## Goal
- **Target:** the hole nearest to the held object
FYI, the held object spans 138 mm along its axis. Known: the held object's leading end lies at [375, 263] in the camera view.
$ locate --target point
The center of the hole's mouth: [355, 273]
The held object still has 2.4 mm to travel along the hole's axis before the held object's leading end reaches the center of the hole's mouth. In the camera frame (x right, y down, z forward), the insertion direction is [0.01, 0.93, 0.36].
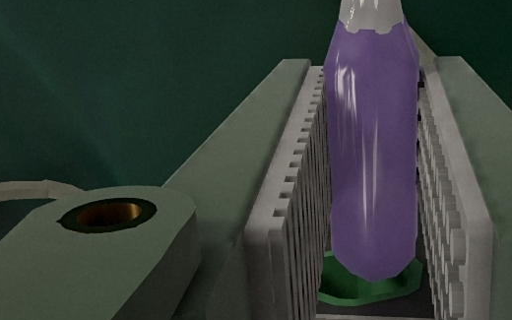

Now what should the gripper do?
Swing the held object's back end 16° farther from the camera, pivoting on its leading end. Shift the held object 0.37 cm left. Then slide it straight in.
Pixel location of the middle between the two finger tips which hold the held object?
[373, 132]
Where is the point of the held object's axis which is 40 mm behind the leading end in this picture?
[371, 66]
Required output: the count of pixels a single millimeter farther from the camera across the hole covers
2.3
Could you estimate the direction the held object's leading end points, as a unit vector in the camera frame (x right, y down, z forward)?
[0.00, 0.79, 0.61]
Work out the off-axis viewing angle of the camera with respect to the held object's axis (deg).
49°
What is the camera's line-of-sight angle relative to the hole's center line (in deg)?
65°
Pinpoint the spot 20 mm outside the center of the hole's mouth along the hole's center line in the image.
[352, 172]
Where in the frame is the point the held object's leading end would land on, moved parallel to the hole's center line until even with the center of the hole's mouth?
[375, 274]
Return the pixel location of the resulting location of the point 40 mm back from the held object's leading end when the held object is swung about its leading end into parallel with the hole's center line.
[370, 45]
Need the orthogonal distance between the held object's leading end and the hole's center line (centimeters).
0.38 cm
